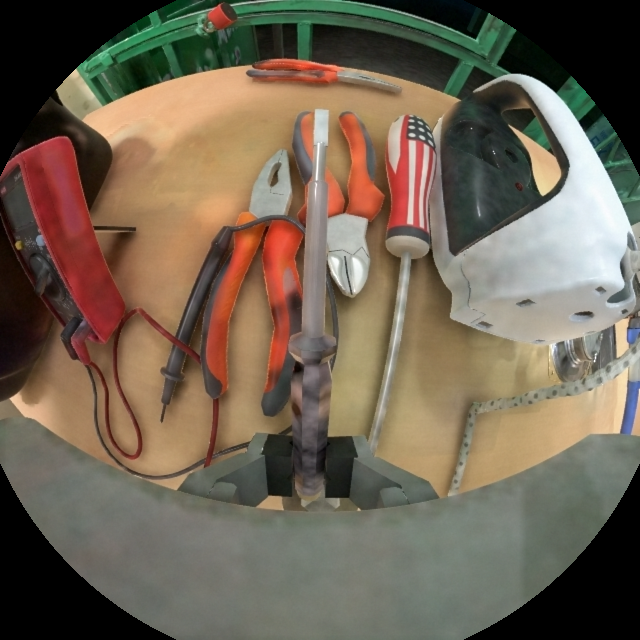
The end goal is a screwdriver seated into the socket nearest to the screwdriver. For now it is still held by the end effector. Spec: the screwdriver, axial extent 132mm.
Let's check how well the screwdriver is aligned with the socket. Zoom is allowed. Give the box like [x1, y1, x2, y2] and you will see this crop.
[250, 410, 370, 530]
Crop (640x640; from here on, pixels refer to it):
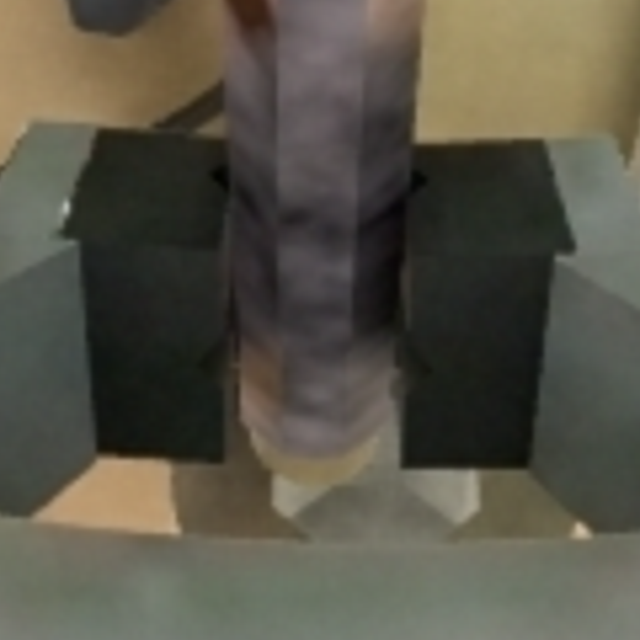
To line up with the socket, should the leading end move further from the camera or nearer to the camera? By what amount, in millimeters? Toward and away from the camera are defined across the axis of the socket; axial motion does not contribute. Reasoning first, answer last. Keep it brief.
Leading end at (314, 440), socket at (375, 475)
Gap along the axis ≈ 1.4 mm
Pushed straight in, it lands at (314, 448)
Its miss has a component of 25.0 px further from the camera
Scale that way ≈ 9.73 px/mm
Offset = 25.0 / 9.73 = 2.6 mm
Answer: 2.6 mm nearer
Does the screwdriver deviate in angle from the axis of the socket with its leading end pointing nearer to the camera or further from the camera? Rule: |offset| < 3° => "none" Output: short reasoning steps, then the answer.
Leading end at (314, 440)
30 mm back along its center line: (319, 220)
If it were straight, that would be at (314, 212)
The difference has a component of 8.4 px nearer to the camera
At about 10.85 px/mm, that's 8.4 / 10.85 = 0.8 mm
Its tail end leans asin(0.8 / 30) = 2° that way, so its leading end points further from the camera
Answer: none
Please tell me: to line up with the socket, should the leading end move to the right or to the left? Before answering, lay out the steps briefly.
Leading end at (314, 440), socket at (375, 475)
Gap along the axis ≈ 1.4 mm
Pushed straight in, it lands at (314, 448)
Its miss has a component of 62.0 px to the left
Scale that way ≈ 12.39 px/mm
Offset = 62.0 / 12.39 = 5.0 mm
Answer: Right
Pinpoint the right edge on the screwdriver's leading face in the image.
(376, 442)
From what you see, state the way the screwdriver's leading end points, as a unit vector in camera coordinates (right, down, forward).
[-0.04, 0.95, 0.32]
